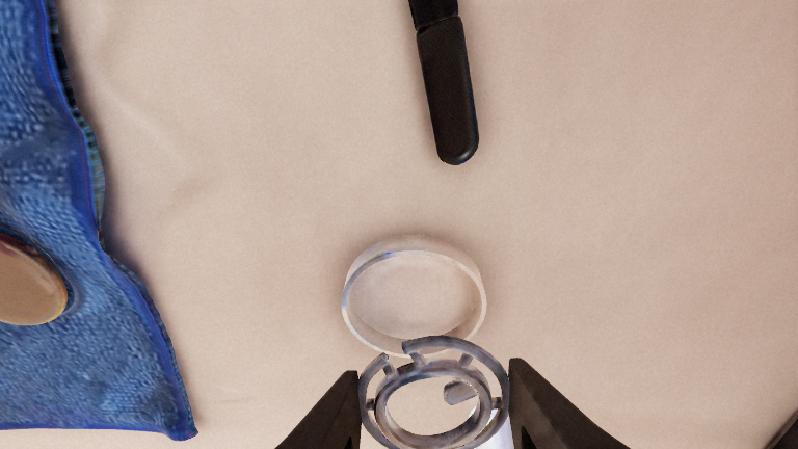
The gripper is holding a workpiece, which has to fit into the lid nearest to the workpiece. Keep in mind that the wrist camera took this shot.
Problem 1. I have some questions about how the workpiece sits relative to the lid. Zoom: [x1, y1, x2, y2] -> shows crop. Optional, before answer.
[250, 99, 600, 449]
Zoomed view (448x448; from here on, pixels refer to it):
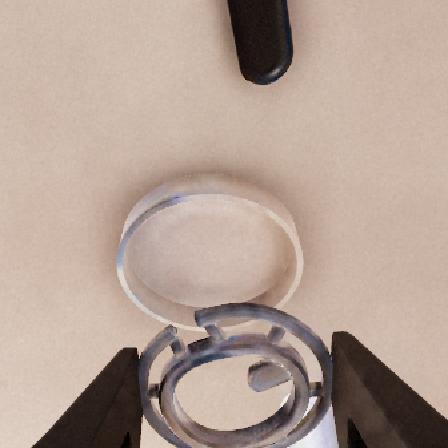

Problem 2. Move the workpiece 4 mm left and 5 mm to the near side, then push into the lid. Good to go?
No. That move goes the wrong way. Swing the workpiece's tail end 8° to the far side, pivoting on its leading end. Shift the workpiece 4 mm left and 5 mm to the far side. Then push it straight in.

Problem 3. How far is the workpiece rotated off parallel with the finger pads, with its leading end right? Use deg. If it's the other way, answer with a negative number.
0

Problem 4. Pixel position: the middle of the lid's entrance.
[209, 268]

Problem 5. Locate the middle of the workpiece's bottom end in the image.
[230, 381]

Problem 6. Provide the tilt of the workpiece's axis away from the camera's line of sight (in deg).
46°

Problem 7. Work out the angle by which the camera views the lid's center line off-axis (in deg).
44°

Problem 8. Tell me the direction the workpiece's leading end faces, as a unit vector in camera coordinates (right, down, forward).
[0.03, -0.42, 0.91]

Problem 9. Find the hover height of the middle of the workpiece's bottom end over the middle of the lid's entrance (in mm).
37 mm

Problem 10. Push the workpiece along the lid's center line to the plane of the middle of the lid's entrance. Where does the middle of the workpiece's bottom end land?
[224, 252]
